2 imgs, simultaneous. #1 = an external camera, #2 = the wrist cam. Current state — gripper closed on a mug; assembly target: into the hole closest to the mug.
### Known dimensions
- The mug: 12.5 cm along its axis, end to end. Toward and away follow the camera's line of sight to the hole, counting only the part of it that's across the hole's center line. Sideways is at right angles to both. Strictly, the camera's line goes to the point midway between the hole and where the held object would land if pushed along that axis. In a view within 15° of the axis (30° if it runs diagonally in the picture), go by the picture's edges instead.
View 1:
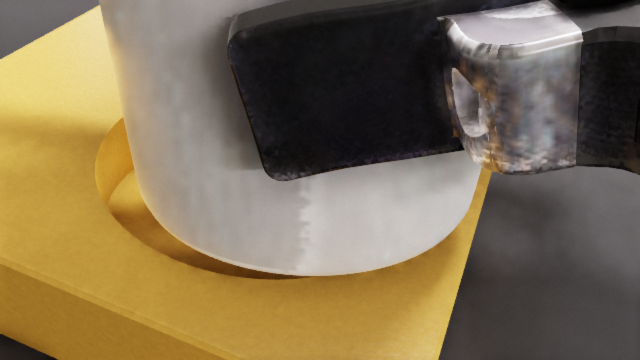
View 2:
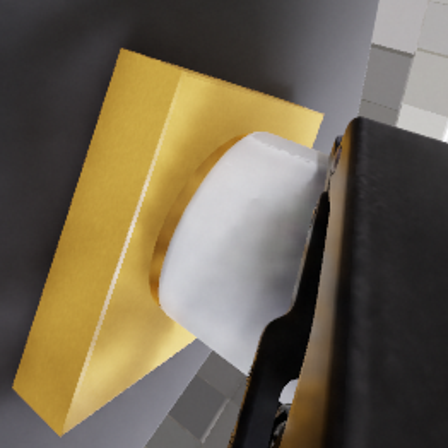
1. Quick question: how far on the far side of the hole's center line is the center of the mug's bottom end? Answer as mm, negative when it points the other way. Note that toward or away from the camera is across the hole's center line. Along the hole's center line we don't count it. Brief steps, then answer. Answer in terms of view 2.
View 2: leading end at (221, 217), hole at (221, 220)
View 1: leading end at (306, 174), hole at (262, 163)
Let g be the gap along the axis, d the offset away from view 2's camera, and s the offset downward in view 2
s ≈ -0.9 mm
In view 2 it looks -0.4 mm out along the axis: 0.91 g + 0.42 d = -0.4
In view 1 it looks 9.8 mm across the axis (right is positive): -0.73 d + 0.68 s = 9.8
Solving: g = 6.1 mm, d = -14.3 mm
Answer: -14.3
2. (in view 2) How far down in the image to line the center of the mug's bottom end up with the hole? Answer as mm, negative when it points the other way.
0.9
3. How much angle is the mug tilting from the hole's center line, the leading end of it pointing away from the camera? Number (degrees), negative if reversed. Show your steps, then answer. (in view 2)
If it were straight, the mug would be seen about 65° from end-on
It's seen about 72° from end-on
Its rear end leans 72 - 65 = 7° farther from the camera, so its leading end points closer to the camera
Answer: -7
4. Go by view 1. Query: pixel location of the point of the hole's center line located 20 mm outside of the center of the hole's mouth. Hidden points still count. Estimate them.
(269, 90)
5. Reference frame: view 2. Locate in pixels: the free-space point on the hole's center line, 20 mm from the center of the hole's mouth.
(263, 242)
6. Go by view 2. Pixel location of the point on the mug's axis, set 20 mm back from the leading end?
(269, 243)
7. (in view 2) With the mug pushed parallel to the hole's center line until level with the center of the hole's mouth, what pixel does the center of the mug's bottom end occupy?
(208, 210)
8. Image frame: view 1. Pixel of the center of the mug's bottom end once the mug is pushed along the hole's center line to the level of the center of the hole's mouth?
(303, 195)
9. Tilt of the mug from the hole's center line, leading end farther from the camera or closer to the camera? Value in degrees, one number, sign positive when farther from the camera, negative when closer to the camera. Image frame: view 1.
-5
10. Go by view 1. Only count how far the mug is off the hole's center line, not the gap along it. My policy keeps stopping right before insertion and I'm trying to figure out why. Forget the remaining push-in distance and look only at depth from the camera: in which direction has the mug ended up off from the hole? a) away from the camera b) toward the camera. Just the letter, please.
b
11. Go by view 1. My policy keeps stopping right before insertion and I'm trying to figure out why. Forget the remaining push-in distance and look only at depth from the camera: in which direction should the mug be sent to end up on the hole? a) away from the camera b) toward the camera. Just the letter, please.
a
